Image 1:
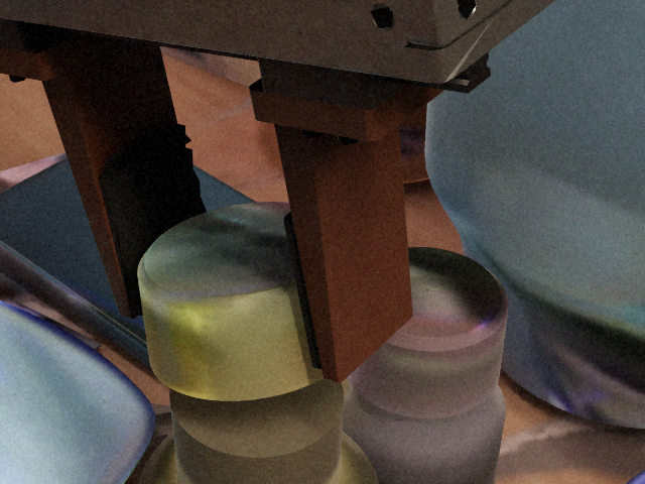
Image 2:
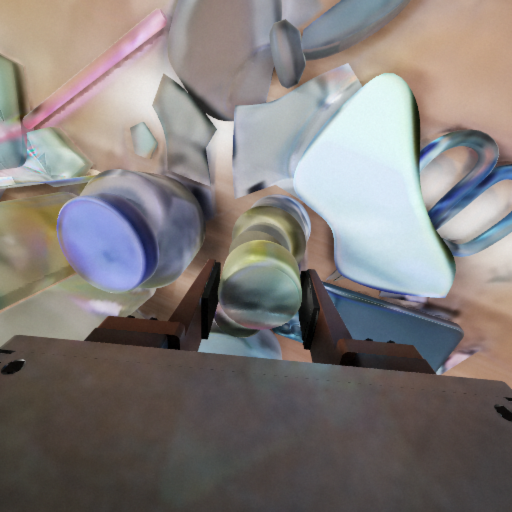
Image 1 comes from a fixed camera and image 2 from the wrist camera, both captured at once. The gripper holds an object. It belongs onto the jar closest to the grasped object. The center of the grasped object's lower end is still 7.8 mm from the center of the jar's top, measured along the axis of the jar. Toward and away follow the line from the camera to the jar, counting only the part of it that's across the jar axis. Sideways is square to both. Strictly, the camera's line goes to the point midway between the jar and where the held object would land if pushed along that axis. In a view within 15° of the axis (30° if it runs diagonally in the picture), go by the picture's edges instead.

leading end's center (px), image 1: (256,339)
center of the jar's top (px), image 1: (257,392)
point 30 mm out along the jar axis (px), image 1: (255,286)
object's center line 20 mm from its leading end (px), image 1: (244,258)
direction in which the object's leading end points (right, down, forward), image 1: [0.11, 0.89, 0.44]
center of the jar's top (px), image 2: (256,259)
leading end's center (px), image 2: (261,275)
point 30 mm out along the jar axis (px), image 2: (242,282)
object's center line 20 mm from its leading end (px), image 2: (260,296)
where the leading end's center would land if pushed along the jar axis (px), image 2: (263,270)
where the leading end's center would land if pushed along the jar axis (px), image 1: (257,366)
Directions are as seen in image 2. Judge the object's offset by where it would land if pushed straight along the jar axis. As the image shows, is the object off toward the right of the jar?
Yes
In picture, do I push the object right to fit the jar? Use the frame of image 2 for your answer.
No
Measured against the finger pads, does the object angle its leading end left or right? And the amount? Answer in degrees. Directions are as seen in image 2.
0°
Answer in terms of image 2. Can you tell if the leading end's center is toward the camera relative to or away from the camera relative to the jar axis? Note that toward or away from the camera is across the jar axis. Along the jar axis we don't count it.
away
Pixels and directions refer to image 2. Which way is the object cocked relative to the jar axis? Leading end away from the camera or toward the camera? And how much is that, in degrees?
0°
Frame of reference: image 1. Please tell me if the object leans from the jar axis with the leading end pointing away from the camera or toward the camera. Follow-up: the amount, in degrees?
toward, 12°
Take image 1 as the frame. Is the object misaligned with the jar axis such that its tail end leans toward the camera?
no
